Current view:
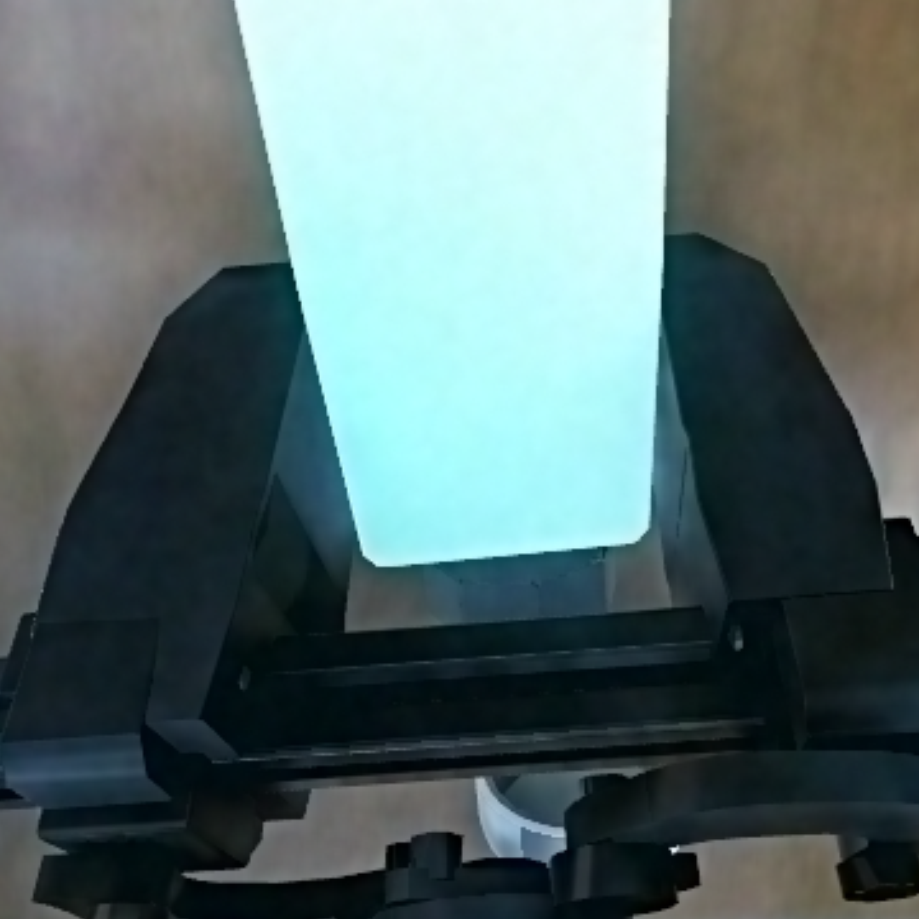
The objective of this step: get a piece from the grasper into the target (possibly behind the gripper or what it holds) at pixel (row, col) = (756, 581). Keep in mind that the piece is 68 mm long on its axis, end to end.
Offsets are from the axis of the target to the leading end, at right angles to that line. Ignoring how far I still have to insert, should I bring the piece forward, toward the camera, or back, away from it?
I should bring it back.
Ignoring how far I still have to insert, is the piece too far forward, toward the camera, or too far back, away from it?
It's too far forward.
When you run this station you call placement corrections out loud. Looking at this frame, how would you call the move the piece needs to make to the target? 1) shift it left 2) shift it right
2
